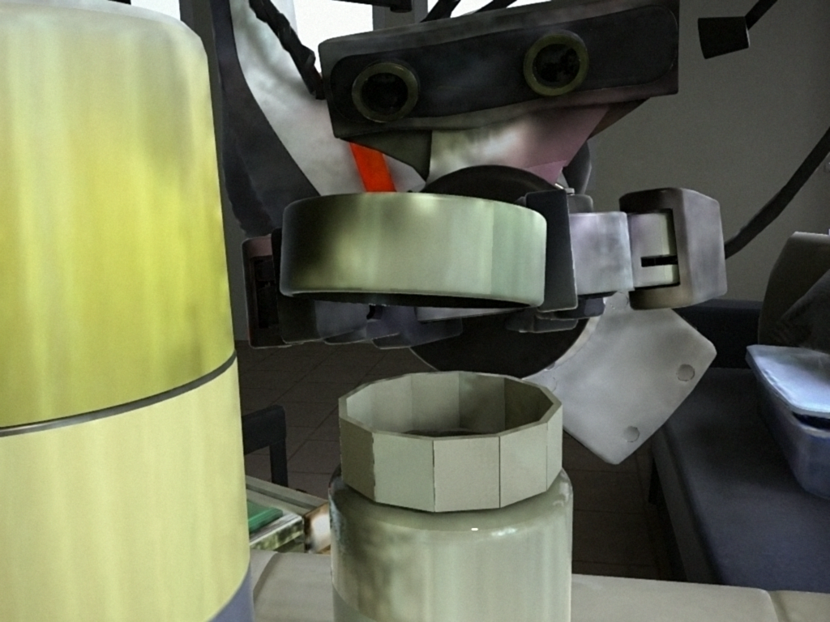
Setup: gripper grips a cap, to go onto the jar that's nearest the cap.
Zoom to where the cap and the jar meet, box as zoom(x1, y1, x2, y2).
zoom(200, 90, 710, 600)
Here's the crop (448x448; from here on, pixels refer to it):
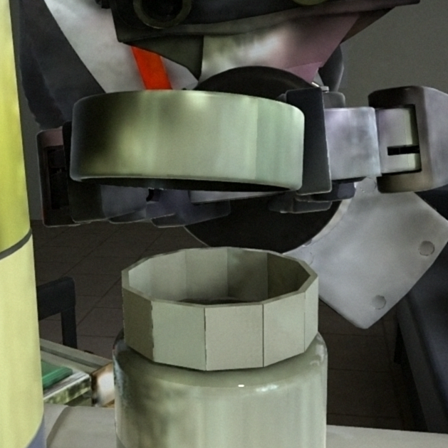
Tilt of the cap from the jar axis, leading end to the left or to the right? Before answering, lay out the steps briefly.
Leading end at (185, 185)
10 mm back along its center line: (187, 133)
If it were straight, that would be at (183, 133)
The difference has a component of 3.5 px to the right
At about 5.25 px/mm, that's 3.5 / 5.25 = 0.7 mm
Its top leans asin(0.7 / 10) = 4° that way, so its leading end points to the left
Answer: left
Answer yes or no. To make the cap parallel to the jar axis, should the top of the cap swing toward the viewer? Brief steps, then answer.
If it were straight, the cap would be seen about 80° from end-on
It's seen about 93° from end-on
Its top leans 93 - 80 = 13° away from the viewer, so its leading end points toward the viewer
Answer: yes
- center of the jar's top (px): (216, 273)
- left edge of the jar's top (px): (118, 275)
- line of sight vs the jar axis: 72 degrees
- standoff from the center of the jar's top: 17.6 mm
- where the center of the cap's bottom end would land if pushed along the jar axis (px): (187, 273)
